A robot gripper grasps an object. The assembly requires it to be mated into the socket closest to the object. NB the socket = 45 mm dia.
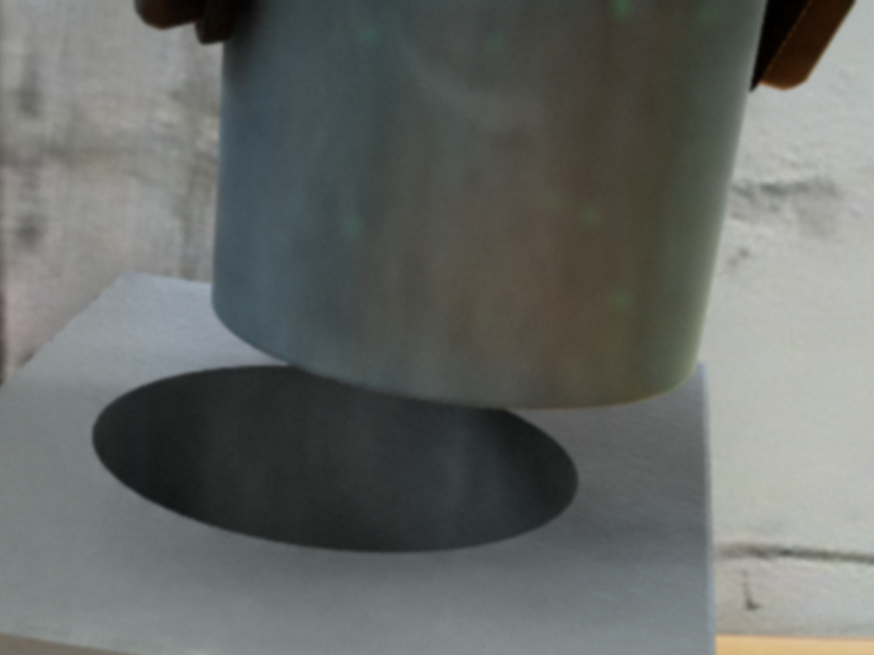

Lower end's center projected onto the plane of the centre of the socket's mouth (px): (440, 470)
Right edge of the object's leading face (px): (694, 357)

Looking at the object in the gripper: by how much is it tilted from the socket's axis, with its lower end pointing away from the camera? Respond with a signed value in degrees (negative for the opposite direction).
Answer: -1
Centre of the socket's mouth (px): (340, 448)
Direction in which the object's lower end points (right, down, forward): [-0.13, 0.85, 0.50]
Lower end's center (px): (456, 327)

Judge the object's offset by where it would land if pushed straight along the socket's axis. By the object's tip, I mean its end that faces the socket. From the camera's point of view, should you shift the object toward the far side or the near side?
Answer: The far side

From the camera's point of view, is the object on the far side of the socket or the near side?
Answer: The near side
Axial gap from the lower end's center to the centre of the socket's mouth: 13.5 mm
